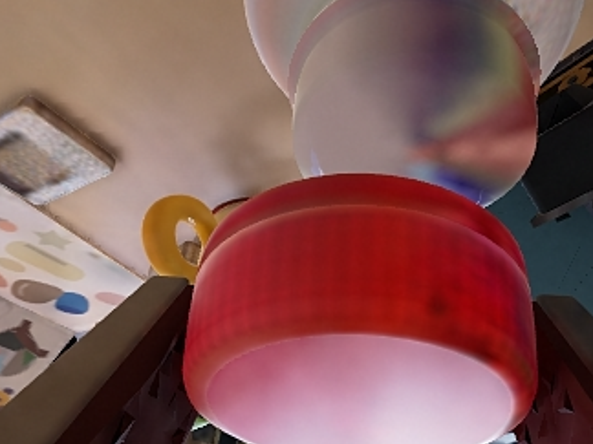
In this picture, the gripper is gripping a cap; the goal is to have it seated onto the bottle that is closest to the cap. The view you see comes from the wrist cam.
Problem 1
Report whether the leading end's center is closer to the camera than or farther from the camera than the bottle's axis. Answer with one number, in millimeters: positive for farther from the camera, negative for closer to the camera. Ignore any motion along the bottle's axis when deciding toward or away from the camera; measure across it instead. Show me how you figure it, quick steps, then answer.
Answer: Leading end at (361, 288), bottle at (412, 154)
Gap along the axis ≈ 22.2 mm
Pushed straight on, it lands at (367, 161)
Its miss has a component of 7.4 px farther from the camera
Scale that way ≈ 4.63 px/mm
Offset = 7.4 / 4.63 = 1.6 mm
Answer: 1.6
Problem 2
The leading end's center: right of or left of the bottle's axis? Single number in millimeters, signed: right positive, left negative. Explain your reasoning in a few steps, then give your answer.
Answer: Leading end at (361, 288), bottle at (412, 154)
Gap along the axis ≈ 22.2 mm
Pushed straight on, it lands at (367, 161)
Its miss has a component of 44.8 px left
Scale that way ≈ 6.66 px/mm
Offset = 44.8 / 6.66 = 6.7 mm
Answer: -6.7
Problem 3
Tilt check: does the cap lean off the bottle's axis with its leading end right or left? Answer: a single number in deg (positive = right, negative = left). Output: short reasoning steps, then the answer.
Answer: Leading end at (361, 288)
10 mm back along its center line: (359, 355)
If it were straight, that would be at (358, 359)
The difference has a component of 1.2 px right
At about 8.29 px/mm, that's 1.2 / 8.29 = 0.1 mm
Its rear end leans asin(0.1 / 10) = 1° that way, so its leading end points left
Answer: -1
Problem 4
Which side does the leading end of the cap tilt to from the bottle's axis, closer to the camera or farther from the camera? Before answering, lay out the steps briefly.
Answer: Leading end at (361, 288)
10 mm back along its center line: (359, 355)
If it were straight, that would be at (358, 359)
The difference has a component of 3.4 px closer to the camera
At about 3.27 px/mm, that's 3.4 / 3.27 = 1.0 mm
Its rear end leans asin(1.0 / 10) = 6° that way, so its leading end points farther from the camera
Answer: Farther
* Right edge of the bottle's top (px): (536, 154)
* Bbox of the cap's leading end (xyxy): [202, 170, 523, 363]
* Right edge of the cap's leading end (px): (521, 289)
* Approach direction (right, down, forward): [0.05, -0.85, 0.53]
